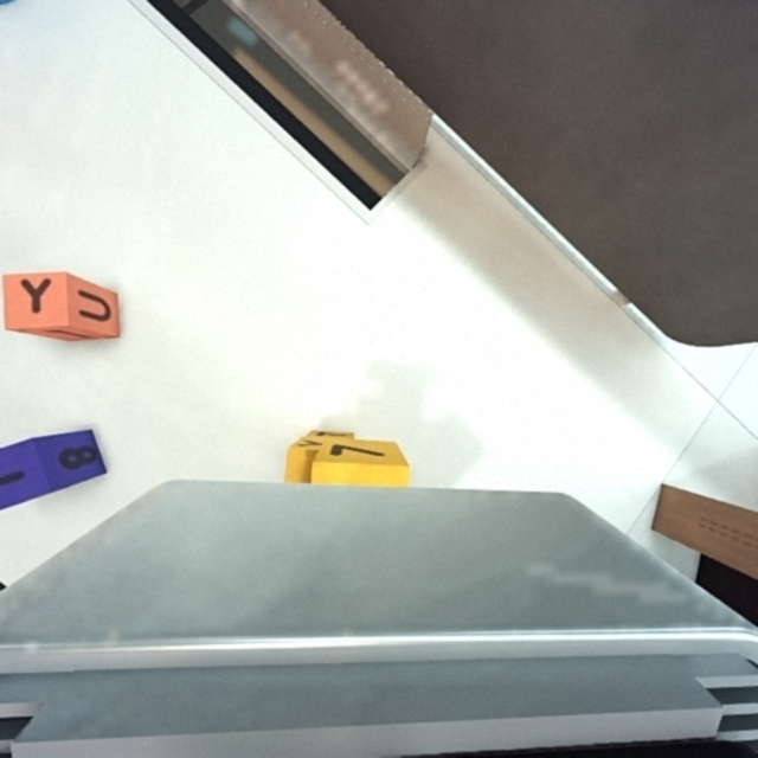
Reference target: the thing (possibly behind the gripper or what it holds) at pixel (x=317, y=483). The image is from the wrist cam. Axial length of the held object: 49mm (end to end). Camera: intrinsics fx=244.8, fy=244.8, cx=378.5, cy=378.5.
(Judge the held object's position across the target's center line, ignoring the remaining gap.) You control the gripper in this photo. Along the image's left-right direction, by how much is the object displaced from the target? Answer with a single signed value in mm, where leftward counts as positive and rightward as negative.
-28 mm
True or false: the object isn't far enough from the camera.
True
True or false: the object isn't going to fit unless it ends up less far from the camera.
False
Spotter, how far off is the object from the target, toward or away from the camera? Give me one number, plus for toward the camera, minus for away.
+17 mm
